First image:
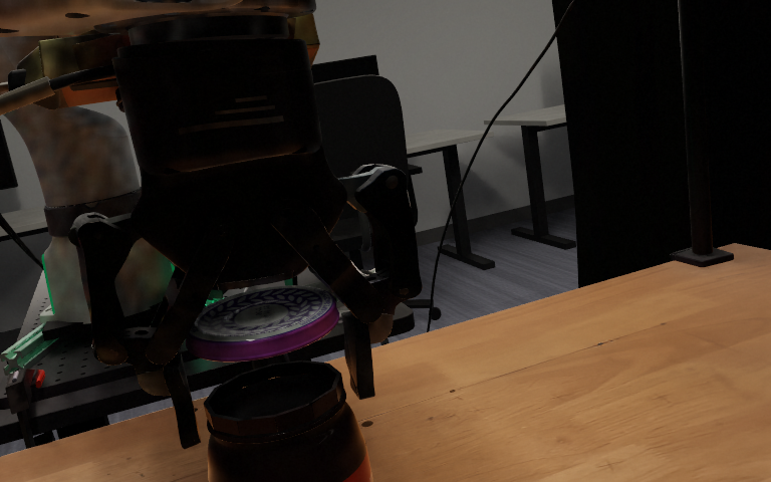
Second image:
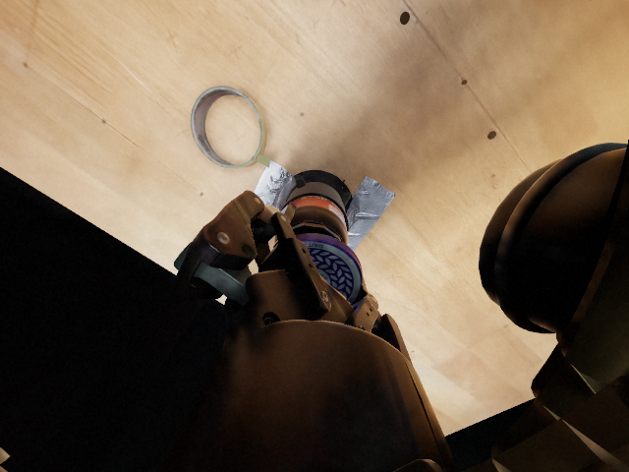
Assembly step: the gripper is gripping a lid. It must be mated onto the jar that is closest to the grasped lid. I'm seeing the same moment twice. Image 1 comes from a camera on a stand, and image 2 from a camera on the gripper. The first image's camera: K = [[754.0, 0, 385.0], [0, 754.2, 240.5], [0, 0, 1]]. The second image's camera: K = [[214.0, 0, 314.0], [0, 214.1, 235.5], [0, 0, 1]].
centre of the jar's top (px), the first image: x=273, y=387
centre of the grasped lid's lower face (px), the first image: x=263, y=328
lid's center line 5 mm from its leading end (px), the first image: x=261, y=317
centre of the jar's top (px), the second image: x=308, y=260
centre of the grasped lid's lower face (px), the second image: x=313, y=275
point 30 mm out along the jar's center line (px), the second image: x=306, y=282
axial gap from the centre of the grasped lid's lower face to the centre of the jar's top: 25.7 mm
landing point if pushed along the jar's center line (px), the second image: x=314, y=257
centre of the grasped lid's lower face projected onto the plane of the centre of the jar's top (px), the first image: x=275, y=382
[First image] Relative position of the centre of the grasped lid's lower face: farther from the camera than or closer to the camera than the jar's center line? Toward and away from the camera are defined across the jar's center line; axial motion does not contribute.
farther
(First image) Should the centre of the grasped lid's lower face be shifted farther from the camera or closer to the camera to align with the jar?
closer
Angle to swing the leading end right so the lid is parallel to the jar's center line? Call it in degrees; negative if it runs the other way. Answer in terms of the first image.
+0.9
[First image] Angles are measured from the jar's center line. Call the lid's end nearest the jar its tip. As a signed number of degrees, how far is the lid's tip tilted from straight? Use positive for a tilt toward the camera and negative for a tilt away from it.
-3.4°
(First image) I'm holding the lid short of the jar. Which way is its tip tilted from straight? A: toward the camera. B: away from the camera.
B
